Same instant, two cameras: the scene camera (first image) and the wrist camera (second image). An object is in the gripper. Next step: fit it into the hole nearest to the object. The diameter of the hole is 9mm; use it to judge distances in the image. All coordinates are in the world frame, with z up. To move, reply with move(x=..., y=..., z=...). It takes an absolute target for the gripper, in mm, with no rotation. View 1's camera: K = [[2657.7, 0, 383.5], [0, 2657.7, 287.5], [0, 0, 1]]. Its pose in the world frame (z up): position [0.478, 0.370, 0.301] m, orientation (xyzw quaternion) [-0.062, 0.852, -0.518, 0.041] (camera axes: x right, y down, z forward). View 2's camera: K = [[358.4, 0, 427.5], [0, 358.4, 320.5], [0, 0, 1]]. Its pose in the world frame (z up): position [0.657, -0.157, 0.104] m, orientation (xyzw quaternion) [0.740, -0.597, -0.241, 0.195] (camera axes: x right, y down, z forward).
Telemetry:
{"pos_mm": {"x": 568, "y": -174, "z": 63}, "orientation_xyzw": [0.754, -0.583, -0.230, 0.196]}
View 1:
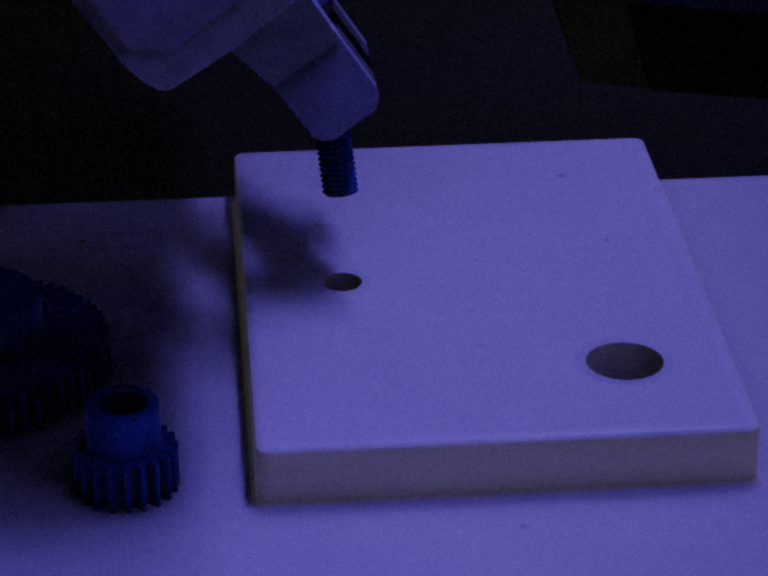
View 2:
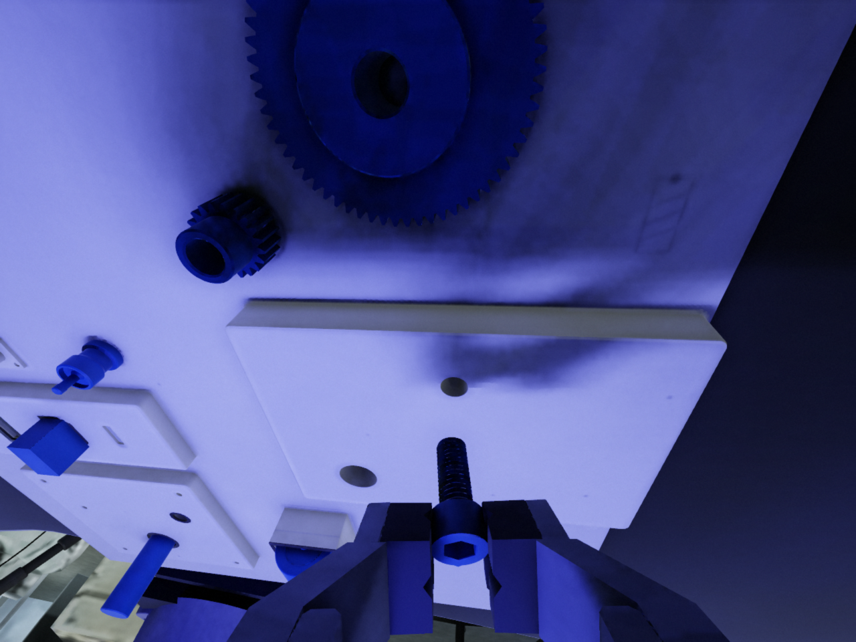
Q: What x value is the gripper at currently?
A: 568
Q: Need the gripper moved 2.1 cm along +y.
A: move(x=568, y=-153, z=63)
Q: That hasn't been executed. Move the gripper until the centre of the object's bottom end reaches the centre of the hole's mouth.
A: move(x=568, y=-173, z=40)
